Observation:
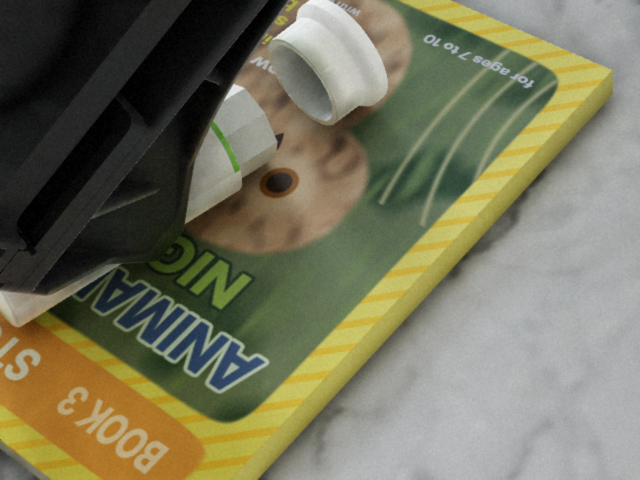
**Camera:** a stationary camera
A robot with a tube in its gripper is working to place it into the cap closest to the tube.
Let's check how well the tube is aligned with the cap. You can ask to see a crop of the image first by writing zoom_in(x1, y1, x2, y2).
zoom_in(130, 0, 350, 220)
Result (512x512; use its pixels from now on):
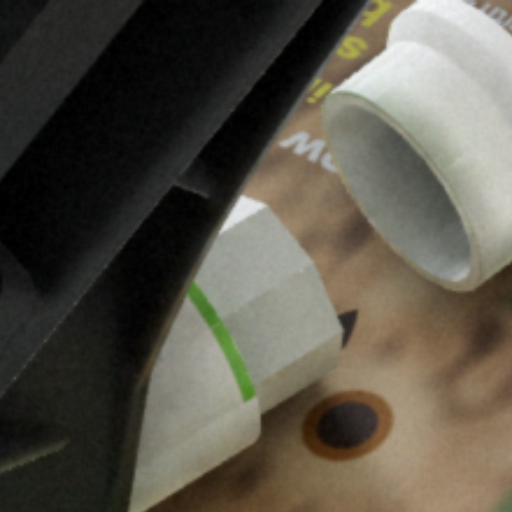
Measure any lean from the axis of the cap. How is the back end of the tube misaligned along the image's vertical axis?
Tilted up
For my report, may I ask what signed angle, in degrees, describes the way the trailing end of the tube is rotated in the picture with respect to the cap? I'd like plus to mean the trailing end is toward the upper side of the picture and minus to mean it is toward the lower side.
+5.4°
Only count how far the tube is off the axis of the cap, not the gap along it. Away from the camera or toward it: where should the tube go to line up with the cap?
Toward it
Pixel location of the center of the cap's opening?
[399, 193]
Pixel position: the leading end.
[285, 279]
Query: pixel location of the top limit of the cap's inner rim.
[335, 106]
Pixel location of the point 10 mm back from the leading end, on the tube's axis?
[217, 321]
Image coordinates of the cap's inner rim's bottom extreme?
[464, 279]
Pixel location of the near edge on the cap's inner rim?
[431, 168]
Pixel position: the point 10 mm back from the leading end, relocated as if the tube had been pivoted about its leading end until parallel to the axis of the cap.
[221, 328]
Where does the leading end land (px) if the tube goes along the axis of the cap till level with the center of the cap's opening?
[389, 201]
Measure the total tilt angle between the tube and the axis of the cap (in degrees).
5.5°
